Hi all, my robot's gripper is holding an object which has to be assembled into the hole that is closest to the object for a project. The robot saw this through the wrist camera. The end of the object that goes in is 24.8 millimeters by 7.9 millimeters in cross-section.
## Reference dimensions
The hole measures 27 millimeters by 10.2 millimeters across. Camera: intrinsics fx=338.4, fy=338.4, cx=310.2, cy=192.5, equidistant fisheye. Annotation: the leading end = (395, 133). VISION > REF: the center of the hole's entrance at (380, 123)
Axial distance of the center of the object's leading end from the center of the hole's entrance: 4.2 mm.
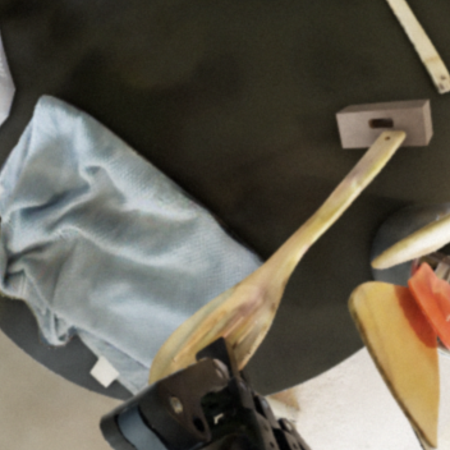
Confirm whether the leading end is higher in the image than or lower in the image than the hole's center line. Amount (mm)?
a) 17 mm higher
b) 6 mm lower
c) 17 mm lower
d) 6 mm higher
b

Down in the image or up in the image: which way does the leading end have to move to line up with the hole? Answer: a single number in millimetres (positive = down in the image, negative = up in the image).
-6

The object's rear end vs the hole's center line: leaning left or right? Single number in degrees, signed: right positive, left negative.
-7.6

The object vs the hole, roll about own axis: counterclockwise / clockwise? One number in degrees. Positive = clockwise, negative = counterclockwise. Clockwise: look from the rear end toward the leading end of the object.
-1.4

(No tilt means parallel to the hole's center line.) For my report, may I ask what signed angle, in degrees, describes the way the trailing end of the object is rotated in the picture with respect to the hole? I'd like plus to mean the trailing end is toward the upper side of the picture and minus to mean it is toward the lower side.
-12.1°

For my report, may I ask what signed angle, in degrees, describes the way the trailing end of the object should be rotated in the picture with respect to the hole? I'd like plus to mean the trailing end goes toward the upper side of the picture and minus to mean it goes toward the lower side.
+12.1°

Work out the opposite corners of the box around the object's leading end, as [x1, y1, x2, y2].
[385, 130, 405, 136]

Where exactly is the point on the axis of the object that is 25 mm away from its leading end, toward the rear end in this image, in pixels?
(384, 145)

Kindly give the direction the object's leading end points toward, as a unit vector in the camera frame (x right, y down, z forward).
[0.57, -0.58, 0.58]

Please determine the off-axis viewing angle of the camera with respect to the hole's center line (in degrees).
23.8

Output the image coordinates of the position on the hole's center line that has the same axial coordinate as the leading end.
(379, 124)

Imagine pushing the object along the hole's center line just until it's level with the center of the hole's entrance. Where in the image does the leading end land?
(396, 132)
